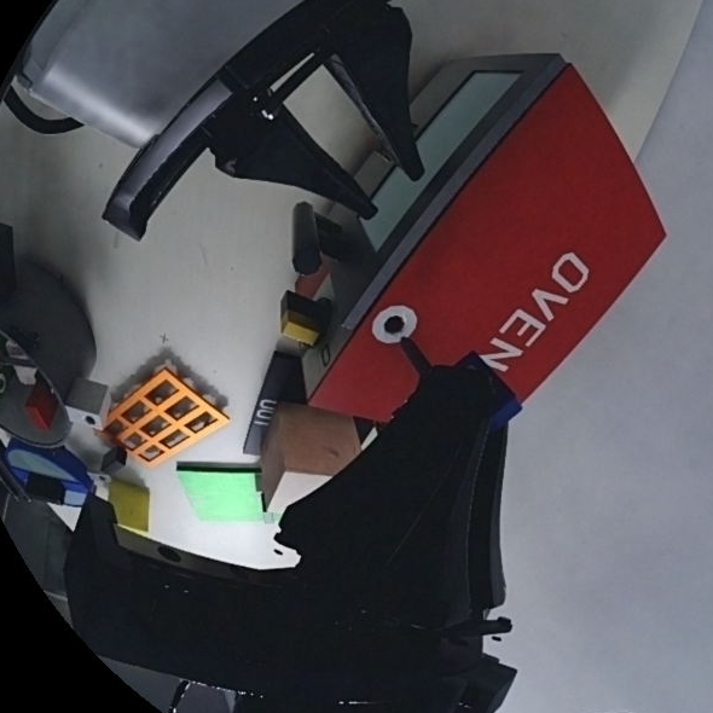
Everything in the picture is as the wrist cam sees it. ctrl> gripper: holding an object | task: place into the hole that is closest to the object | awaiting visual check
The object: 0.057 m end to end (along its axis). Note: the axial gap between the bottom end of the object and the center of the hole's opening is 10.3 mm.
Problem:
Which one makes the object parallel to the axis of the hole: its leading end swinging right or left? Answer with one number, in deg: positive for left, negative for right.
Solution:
-6
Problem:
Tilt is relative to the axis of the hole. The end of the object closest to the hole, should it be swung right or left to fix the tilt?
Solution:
It should be swung right.
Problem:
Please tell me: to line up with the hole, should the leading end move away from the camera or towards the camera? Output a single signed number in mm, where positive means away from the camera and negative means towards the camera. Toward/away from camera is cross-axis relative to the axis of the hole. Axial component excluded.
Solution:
+1
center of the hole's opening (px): (394, 325)
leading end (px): (402, 338)
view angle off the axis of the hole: 41 deg
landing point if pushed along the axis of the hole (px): (395, 323)
